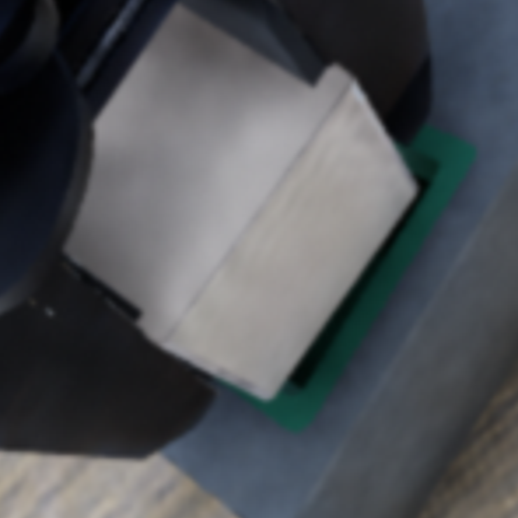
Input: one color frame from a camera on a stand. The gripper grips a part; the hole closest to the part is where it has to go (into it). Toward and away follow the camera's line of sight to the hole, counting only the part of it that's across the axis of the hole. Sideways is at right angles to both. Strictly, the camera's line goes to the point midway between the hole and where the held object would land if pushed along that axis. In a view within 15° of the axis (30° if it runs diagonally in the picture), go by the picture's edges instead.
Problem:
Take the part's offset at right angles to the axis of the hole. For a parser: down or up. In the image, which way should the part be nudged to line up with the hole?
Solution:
up

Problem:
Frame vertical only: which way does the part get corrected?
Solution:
Toward the top

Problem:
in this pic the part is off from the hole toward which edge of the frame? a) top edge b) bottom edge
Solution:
b

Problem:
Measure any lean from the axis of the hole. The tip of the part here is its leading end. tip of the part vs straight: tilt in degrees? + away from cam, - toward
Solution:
+11.3°

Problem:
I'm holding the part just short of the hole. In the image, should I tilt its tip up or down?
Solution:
Up

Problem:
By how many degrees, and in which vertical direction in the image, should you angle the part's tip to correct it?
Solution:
6.0° up
